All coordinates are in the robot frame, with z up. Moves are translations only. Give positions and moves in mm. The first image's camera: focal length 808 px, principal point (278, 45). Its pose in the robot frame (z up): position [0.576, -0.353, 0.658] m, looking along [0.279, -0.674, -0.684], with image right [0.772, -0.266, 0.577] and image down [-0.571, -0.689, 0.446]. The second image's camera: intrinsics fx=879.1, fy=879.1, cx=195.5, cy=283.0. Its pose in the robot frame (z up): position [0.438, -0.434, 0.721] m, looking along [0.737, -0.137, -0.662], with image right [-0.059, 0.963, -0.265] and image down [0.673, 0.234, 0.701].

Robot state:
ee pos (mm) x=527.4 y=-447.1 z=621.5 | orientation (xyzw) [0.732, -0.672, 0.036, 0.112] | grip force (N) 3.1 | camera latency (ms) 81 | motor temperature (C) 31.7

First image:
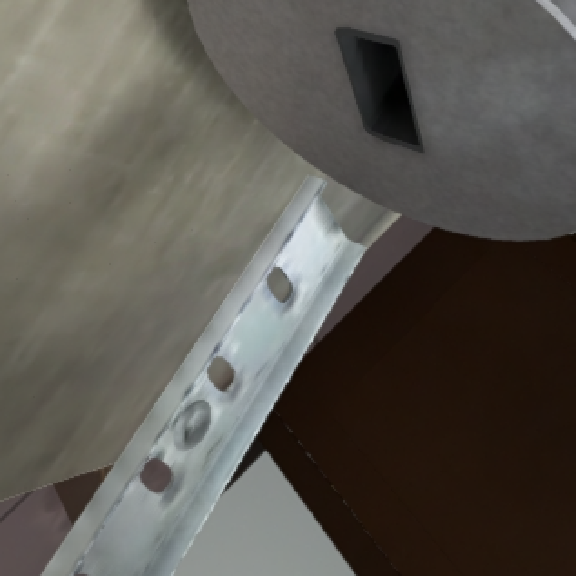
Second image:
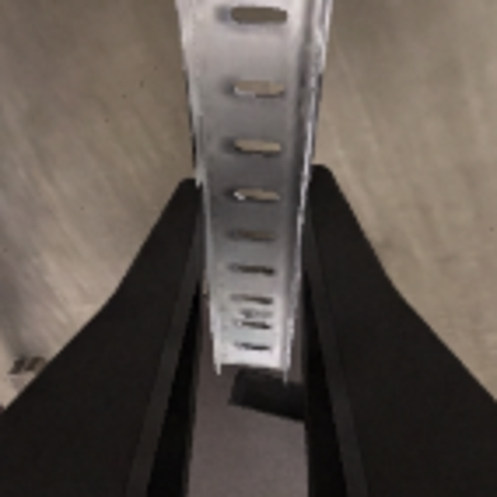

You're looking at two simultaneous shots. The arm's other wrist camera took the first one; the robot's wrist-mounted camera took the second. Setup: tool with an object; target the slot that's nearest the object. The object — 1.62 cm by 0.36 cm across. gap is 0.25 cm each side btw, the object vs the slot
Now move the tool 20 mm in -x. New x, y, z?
x=507.4 y=-447.1 z=621.5

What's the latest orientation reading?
[0.732, -0.672, 0.036, 0.112]

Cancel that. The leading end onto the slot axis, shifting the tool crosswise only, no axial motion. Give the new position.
x=527.4 y=-439.6 z=621.6
